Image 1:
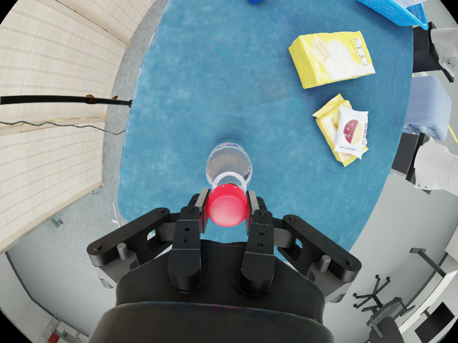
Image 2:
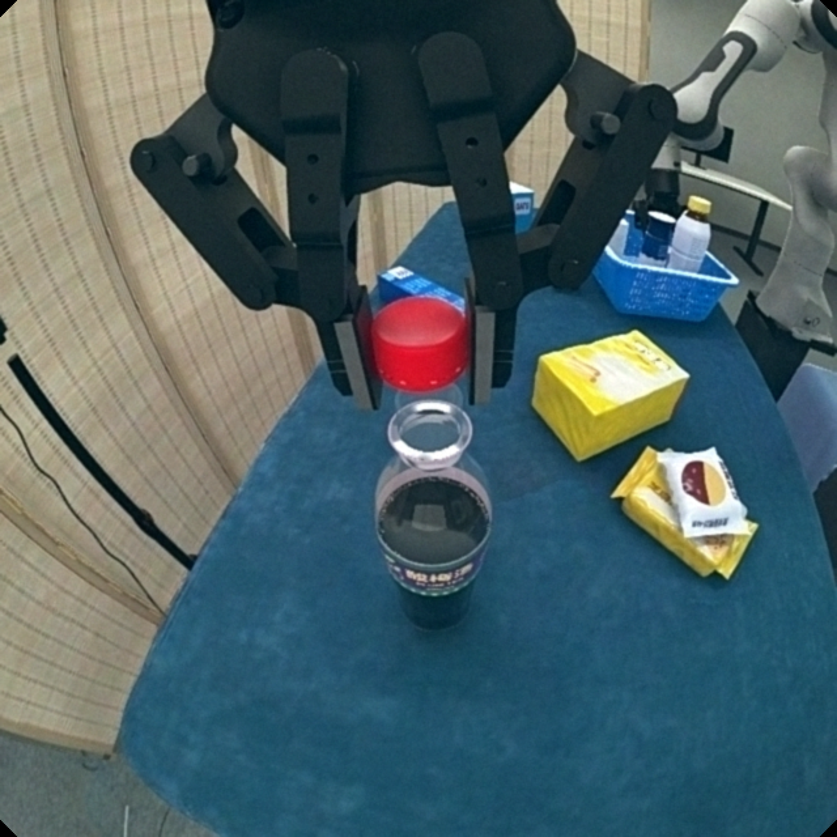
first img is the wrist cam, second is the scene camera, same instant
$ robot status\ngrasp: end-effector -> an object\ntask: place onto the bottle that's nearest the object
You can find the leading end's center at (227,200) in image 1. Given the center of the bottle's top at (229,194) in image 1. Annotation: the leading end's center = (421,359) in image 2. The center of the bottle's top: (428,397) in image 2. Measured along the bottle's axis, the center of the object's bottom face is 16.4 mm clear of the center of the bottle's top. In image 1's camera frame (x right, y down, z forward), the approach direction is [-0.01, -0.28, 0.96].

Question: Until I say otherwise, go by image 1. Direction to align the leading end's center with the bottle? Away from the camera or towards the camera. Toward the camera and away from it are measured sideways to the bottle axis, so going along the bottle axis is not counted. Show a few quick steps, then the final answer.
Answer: Image 1: leading end at (227,200), bottle at (229,194)
Image 2: leading end at (421,359), bottle at (428,397)
Let g be the gap along the axis, d the offset away from image 1's camera, and s the offset to the right in image 1
s ≈ -1.8 mm
In image 1 it looks 5.0 mm out along the axis: 0.4 g + 0.92 d + 0.01 s = 5.0
In image 2 it looks 13.0 mm out along the axis: 0.73 g - 0.68 d + 0.02 s = 13.0
Solving: g = 16.3 mm, d = -1.6 mm
So: Away
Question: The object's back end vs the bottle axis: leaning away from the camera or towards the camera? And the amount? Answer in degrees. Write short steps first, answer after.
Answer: Leading end at (227,200)
10 mm back along its center line: (227,207)
If it were straight, that would be at (227,206)
The difference has a component of 0.8 px away from the camera
At about 1.16 px/mm, that's 0.8 / 1.16 = 0.7 mm
Its back end leans asin(0.7 / 10) = 4° that way, so its leading end points towards the camera
So: 4° away
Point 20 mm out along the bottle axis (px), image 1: (230,204)
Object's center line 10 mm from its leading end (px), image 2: (419,336)
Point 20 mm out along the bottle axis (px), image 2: (426,353)
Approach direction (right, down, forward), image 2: [0.05, 0.69, 0.72]
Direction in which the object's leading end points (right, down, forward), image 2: [0.07, 0.64, 0.77]
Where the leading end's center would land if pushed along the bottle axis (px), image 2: (423,395)
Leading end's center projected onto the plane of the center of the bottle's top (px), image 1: (227,193)
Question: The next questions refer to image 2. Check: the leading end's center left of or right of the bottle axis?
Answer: Left
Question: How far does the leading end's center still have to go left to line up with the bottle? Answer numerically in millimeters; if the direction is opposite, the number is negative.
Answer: -1.8
